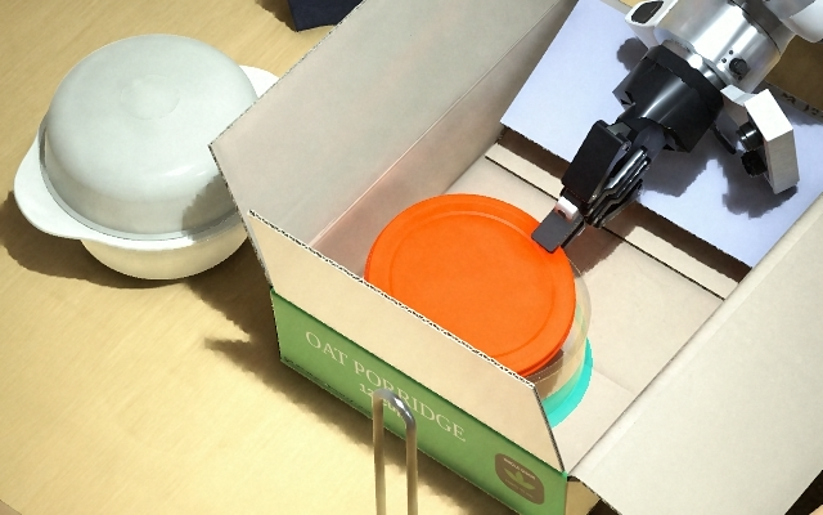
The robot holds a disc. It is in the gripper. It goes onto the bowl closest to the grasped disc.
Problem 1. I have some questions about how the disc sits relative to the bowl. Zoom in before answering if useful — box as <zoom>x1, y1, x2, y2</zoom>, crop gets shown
<zoom>320, 110, 700, 490</zoom>
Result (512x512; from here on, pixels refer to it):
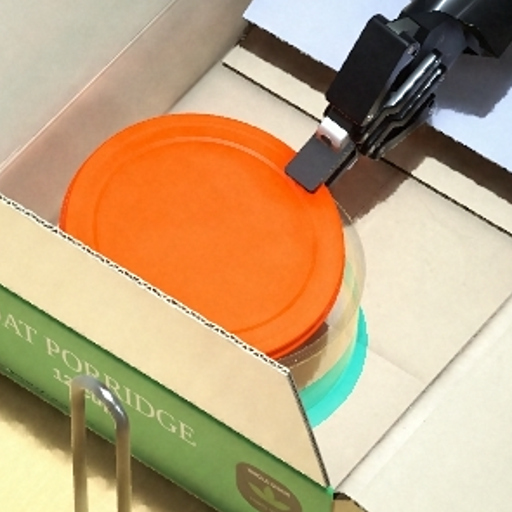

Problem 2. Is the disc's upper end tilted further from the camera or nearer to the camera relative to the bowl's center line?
nearer

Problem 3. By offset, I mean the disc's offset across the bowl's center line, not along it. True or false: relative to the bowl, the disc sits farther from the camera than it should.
False

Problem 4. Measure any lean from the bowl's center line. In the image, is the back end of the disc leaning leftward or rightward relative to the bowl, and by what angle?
Rightward, 10.2°

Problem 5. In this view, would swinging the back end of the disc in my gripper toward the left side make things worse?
No
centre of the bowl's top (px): (232, 264)
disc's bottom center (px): (202, 242)
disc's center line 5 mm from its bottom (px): (204, 238)
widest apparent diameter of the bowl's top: 266 px
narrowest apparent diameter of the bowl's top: 213 px
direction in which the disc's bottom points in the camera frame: [-0.16, 0.49, 0.86]
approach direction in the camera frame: [0.02, 0.61, 0.80]
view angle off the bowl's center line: 36.3 degrees
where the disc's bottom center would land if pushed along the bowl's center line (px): (202, 272)
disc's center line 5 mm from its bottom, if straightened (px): (202, 237)
